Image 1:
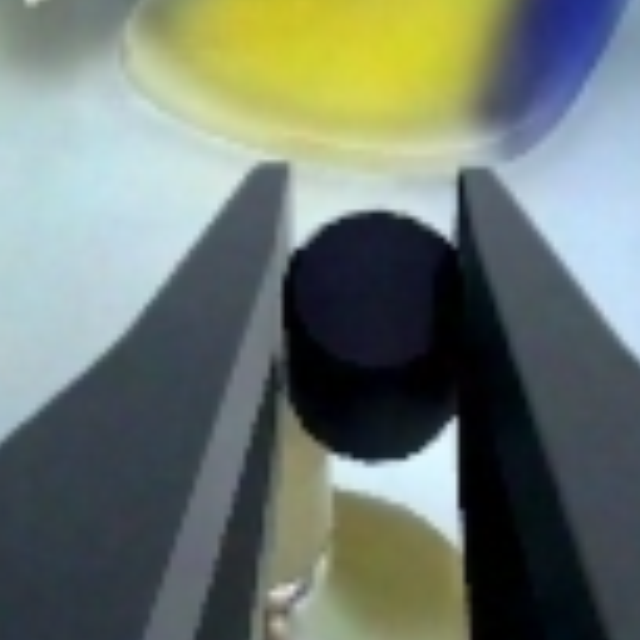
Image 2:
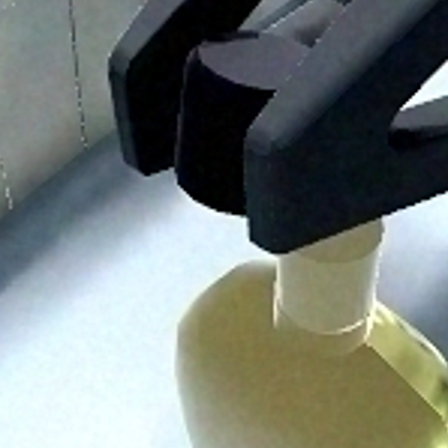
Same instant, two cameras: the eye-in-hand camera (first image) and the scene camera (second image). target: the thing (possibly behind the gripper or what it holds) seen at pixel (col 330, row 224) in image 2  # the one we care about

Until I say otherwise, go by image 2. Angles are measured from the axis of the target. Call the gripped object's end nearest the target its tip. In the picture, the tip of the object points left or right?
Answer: left
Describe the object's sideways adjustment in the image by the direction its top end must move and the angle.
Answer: Left, 6°
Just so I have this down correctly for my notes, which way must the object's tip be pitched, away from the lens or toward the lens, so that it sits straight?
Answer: Away
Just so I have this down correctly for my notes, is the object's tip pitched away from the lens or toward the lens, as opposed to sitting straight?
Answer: Toward
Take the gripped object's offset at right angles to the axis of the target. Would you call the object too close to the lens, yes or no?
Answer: No
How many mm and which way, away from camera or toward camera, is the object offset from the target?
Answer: 3 mm away from the camera.
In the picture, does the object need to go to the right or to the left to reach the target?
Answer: It needs to go to the right.
